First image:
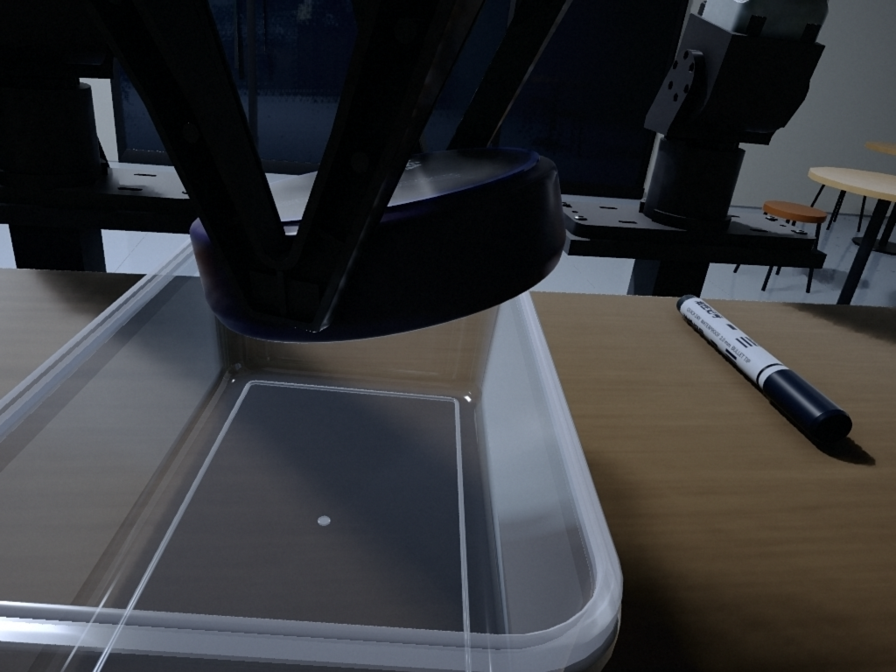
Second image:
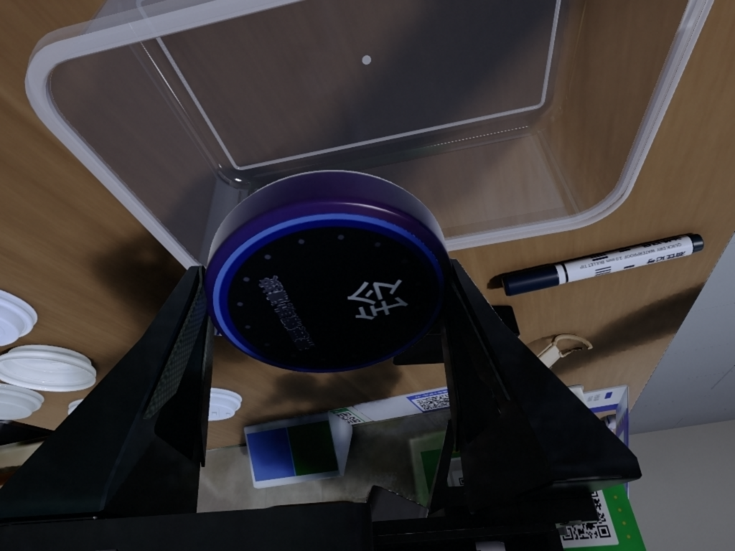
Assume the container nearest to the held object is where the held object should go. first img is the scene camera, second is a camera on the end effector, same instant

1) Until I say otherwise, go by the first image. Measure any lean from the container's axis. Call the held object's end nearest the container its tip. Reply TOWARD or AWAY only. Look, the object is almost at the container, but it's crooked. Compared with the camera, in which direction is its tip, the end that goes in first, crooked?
TOWARD
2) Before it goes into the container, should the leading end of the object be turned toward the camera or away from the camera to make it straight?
away
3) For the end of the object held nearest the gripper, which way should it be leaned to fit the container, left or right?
right
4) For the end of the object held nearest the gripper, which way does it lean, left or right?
left
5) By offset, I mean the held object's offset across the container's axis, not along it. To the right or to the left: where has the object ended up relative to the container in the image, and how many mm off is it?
To the right, 14.2 mm
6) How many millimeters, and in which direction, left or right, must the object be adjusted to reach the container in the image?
14.2 mm, left
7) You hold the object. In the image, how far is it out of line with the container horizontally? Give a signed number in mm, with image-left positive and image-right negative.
-14.2 mm
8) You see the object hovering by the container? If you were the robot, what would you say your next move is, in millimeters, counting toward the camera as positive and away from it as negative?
-25.5 mm
